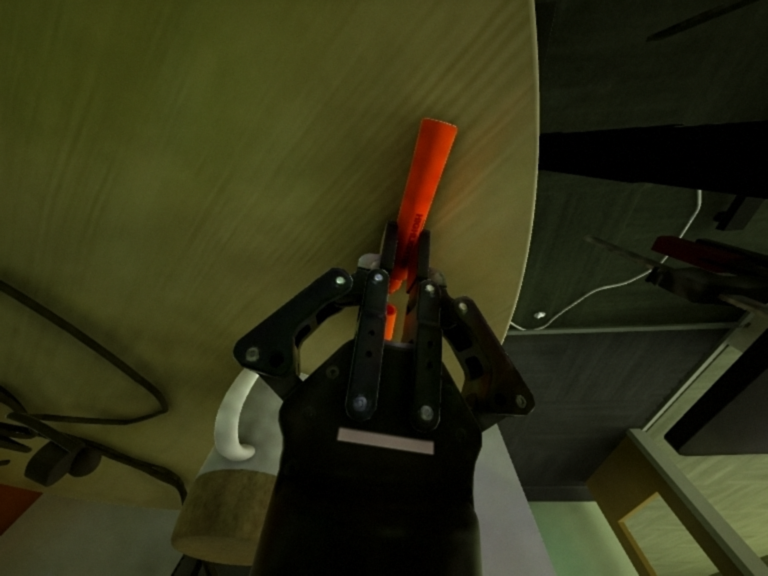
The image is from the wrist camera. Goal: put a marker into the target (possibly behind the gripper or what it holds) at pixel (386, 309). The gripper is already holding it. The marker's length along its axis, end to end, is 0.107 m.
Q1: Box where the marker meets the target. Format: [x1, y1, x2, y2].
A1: [310, 240, 410, 340]
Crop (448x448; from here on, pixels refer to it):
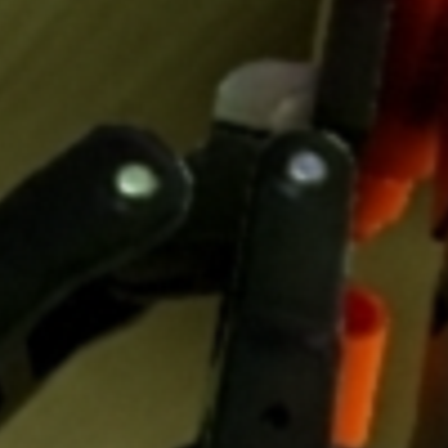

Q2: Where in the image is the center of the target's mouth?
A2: [342, 311]

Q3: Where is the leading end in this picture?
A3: [352, 246]

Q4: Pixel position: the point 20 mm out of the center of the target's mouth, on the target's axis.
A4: [357, 213]

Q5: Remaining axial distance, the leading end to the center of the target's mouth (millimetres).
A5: 14 mm

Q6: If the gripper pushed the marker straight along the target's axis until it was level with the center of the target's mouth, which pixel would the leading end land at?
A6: [342, 316]

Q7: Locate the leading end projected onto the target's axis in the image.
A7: [352, 241]

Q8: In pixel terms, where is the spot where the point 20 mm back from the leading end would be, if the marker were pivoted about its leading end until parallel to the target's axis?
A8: [369, 139]

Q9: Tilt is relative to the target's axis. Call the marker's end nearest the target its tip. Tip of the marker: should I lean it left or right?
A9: Right.

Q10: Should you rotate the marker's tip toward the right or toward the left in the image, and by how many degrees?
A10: Toward the right, 7°
